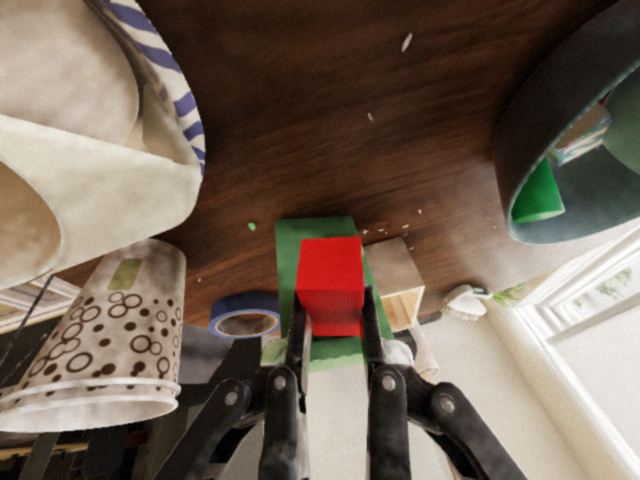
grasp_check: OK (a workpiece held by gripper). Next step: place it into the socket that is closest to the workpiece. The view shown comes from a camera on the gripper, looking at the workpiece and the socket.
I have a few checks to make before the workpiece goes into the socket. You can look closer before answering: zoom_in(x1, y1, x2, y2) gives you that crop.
zoom_in(250, 230, 430, 410)
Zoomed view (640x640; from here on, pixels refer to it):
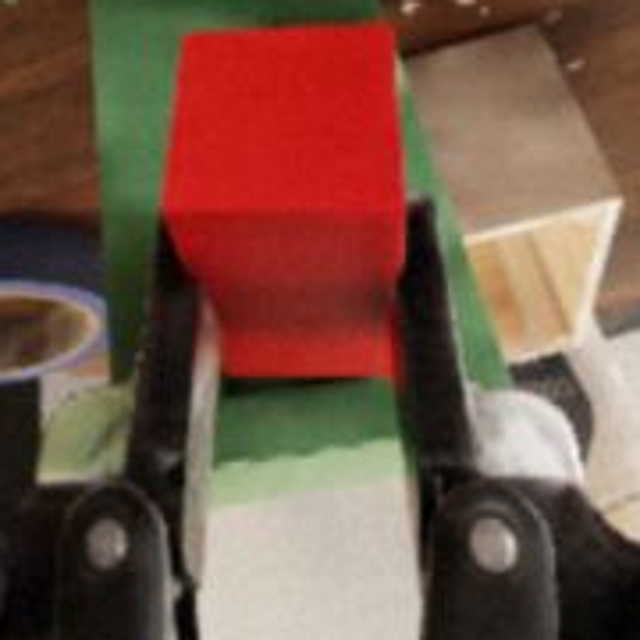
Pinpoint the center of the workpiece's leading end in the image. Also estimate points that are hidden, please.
(310, 297)
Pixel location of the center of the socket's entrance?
(299, 295)
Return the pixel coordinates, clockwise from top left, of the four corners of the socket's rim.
(200, 225), (364, 208), (409, 372), (223, 398)
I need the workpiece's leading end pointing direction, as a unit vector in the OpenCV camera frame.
[0.11, 0.64, 0.76]
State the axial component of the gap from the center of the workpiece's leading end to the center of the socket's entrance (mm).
9.4 mm
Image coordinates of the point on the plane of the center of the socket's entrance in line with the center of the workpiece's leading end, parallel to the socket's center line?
(303, 317)
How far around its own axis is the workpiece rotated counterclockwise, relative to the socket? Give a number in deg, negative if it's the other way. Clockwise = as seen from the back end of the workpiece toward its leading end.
-12
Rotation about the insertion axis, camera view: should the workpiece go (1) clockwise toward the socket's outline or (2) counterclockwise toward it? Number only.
2
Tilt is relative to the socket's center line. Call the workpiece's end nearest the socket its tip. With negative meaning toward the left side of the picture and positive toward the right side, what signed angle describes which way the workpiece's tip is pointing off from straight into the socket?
+10°
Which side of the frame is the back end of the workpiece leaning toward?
Left
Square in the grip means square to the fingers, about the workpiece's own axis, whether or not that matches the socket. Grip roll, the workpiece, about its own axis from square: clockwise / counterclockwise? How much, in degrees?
clockwise, 1 degree
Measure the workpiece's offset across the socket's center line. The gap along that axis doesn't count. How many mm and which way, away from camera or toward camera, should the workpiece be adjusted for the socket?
3.9 mm away from the camera.
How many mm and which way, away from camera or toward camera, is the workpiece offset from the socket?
3.9 mm toward the camera.
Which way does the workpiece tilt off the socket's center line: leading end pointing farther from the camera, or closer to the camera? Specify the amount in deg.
farther, 4 degrees
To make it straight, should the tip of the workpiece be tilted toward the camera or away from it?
The tip should be tilted 4° toward the camera.
